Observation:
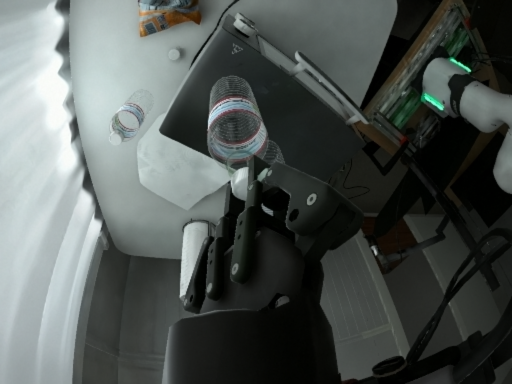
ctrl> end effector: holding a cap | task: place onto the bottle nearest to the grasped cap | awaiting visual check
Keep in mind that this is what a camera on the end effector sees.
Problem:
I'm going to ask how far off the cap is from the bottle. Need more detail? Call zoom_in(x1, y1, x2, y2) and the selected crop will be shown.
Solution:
zoom_in(190, 100, 290, 200)
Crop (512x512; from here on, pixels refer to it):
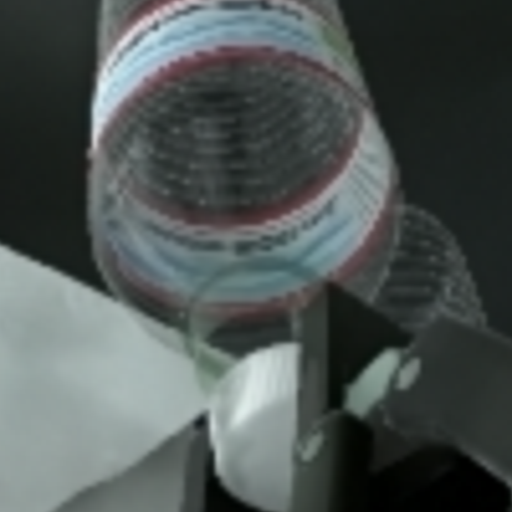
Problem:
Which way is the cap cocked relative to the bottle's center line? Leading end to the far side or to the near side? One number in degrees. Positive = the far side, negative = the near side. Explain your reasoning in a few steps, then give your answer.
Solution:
If it were straight, the cap would be seen about 42° from end-on
It's seen about 43° from end-on
Its back end leans 43 - 42 = 1° to the far side, so its leading end points to the near side
Answer: -1
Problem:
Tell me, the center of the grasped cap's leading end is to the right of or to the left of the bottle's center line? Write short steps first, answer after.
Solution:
Leading end at (294, 409), bottle at (260, 326)
Gap along the axis ≈ 25.2 mm
Pushed straight on, it lands at (279, 314)
Its miss has a component of 20.2 px right
Scale that way ≈ 5.74 px/mm
Offset = 20.2 / 5.74 = 3.5 mm
Answer: right
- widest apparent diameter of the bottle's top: 160 px
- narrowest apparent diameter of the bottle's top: 126 px
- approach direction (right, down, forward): [-0.13, -0.69, 0.71]
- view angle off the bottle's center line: 37°
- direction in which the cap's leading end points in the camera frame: [-0.16, -0.70, 0.69]
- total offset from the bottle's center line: 4.0 mm
